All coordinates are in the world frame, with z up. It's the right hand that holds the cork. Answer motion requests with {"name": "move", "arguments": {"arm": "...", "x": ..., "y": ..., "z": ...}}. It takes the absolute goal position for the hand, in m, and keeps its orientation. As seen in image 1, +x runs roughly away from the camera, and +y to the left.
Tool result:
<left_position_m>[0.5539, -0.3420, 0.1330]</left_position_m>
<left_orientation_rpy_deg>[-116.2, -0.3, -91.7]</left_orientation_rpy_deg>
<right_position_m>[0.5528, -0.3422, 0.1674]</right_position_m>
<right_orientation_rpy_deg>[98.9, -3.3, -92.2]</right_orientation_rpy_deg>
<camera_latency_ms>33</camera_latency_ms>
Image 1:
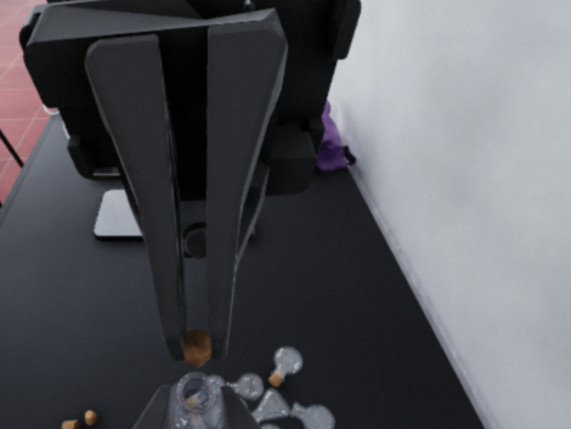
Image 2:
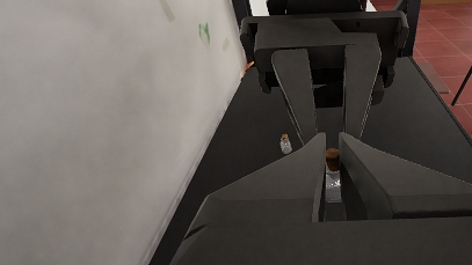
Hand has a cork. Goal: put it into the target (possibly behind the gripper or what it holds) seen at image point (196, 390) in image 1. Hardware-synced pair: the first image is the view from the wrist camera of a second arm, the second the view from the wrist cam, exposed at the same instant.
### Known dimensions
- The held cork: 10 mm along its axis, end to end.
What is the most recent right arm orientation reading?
[98.9, -3.3, -92.2]
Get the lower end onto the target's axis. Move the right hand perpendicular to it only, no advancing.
{"name": "move", "arguments": {"arm": "right", "x": 0.5462, "y": -0.3425, "z": 0.1674}}
